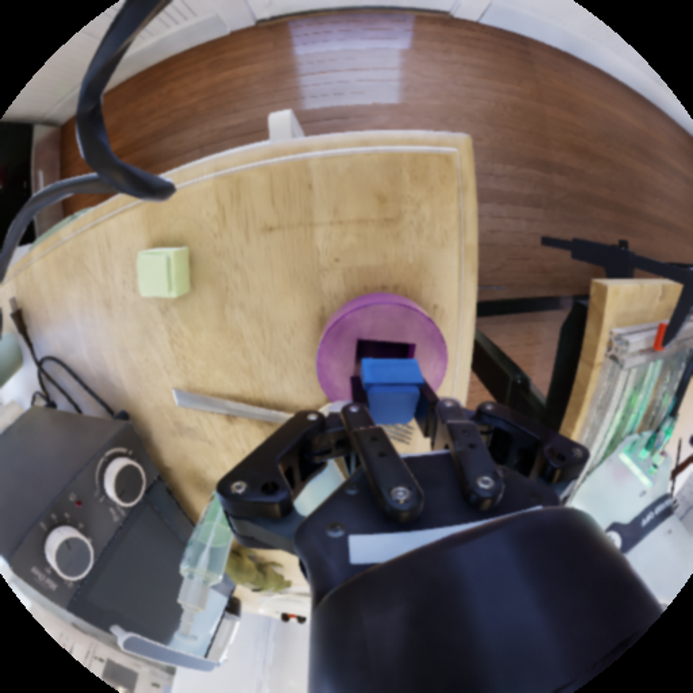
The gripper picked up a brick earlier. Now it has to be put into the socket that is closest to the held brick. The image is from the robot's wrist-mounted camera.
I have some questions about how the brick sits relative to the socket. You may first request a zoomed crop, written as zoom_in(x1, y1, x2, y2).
zoom_in(300, 310, 440, 450)
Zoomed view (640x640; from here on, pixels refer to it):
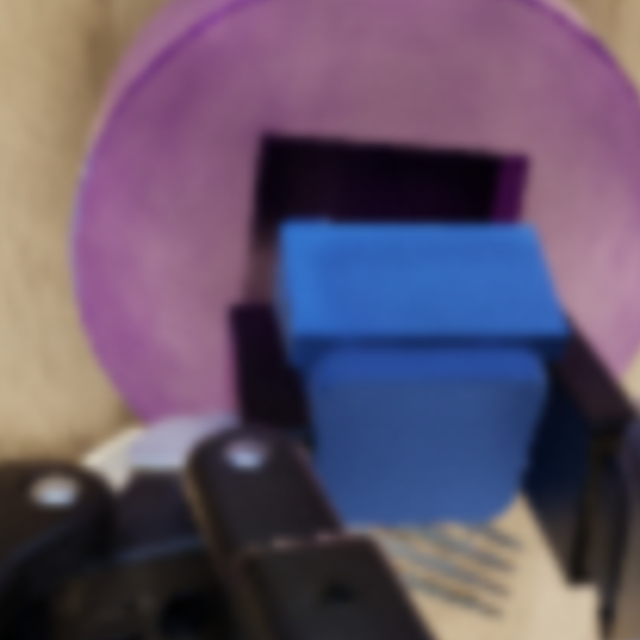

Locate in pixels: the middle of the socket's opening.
(380, 266)

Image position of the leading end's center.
(393, 317)

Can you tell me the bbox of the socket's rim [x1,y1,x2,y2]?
[236, 133, 531, 384]

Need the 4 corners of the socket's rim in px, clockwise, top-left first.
(259, 133), (531, 153), (485, 384), (236, 370)

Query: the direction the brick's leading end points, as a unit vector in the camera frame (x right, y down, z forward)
[-0.04, -0.61, 0.79]

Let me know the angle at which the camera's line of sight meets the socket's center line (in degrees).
29 deg

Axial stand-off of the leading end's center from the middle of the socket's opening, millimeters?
9.9 mm

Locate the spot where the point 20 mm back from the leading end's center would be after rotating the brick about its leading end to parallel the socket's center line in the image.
(411, 404)

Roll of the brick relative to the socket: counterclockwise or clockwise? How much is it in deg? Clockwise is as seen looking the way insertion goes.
counterclockwise, 2 deg

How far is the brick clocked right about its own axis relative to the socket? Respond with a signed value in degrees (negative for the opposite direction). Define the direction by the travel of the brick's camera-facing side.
-2

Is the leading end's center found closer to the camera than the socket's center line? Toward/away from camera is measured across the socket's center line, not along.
no

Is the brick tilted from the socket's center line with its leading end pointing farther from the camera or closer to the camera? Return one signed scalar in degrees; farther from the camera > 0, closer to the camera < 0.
-14

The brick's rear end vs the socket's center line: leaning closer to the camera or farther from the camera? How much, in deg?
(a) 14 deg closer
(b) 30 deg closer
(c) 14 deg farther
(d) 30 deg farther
c
